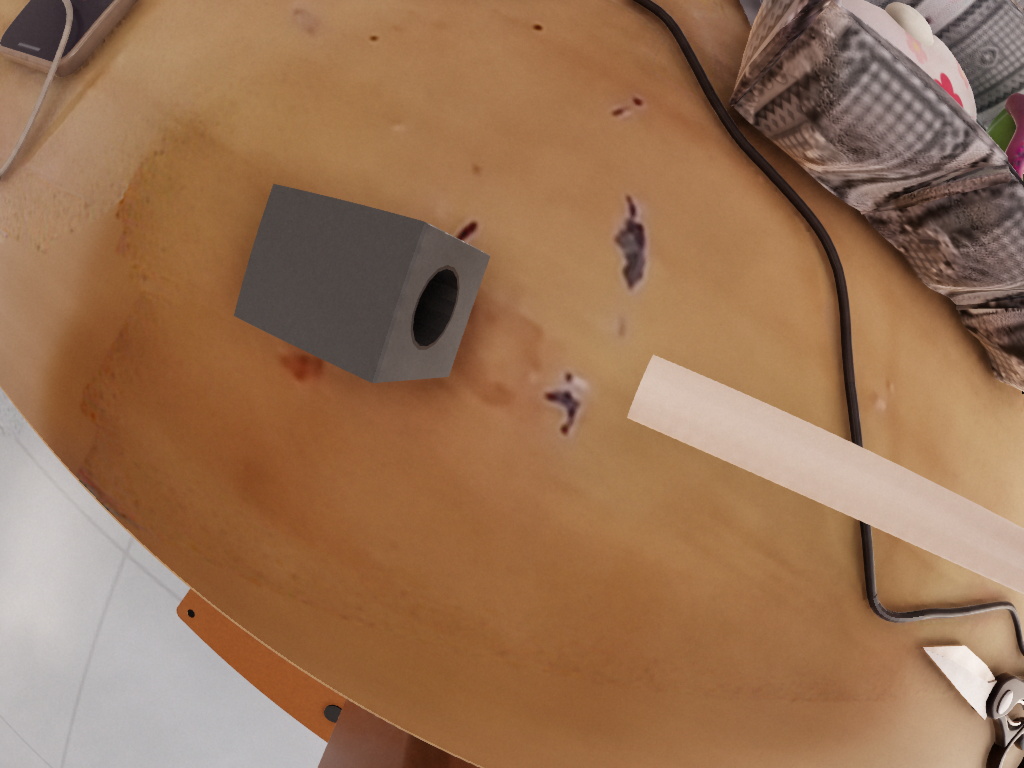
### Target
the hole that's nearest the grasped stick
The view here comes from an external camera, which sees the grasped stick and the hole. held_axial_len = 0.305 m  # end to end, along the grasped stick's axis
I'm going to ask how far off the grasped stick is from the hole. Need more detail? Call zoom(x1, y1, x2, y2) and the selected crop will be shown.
zoom(270, 130, 840, 700)
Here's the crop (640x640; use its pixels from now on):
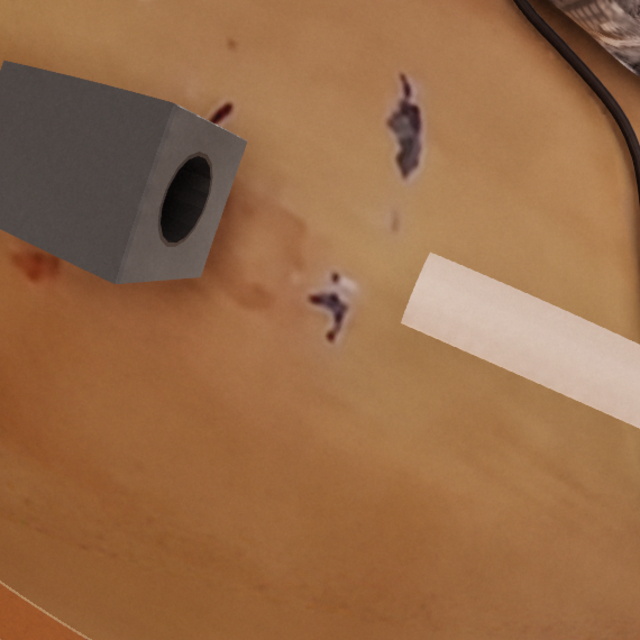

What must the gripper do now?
It's lined up and straight, so guide it straight in.

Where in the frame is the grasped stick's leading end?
x=415, y=287

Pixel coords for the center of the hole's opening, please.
x=186, y=200

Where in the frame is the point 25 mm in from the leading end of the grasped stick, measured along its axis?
x=576, y=352

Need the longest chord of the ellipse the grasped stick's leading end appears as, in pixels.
76 px

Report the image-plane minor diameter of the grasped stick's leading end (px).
4 px

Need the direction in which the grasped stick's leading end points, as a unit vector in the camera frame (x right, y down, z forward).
[-0.89, -0.36, 0.28]

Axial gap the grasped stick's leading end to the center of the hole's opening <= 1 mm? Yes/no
No

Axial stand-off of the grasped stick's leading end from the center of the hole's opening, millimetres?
37.5 mm

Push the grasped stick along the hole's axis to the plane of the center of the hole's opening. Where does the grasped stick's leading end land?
x=187, y=200
